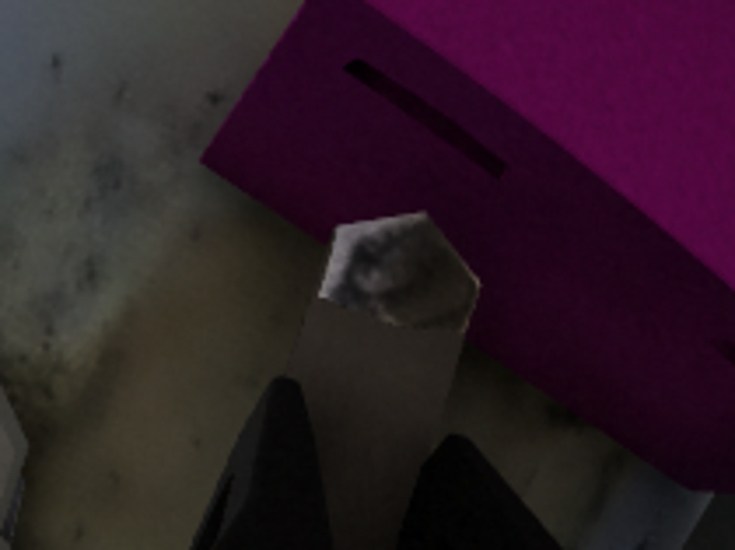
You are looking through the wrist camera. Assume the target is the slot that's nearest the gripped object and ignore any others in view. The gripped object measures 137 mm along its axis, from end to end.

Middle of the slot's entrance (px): [431, 118]
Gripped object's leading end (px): [422, 212]
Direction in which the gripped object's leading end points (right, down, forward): [0.31, -0.93, 0.17]
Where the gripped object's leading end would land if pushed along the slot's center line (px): [438, 182]
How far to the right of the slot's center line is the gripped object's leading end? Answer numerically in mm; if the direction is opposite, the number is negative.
+5
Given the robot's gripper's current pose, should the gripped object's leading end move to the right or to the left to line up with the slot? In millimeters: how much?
5 mm left
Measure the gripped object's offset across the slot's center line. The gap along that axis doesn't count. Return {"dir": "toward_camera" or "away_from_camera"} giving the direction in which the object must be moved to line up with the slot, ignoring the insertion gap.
{"dir": "toward_camera"}
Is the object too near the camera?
No
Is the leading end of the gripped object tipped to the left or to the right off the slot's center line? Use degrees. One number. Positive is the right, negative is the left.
-10.6
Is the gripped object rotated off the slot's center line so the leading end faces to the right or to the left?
Left
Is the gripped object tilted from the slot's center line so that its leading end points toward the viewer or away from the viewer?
Toward
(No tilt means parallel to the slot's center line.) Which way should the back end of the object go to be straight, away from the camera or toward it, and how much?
Toward the camera, 10.7 degrees.
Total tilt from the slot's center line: 15.1°
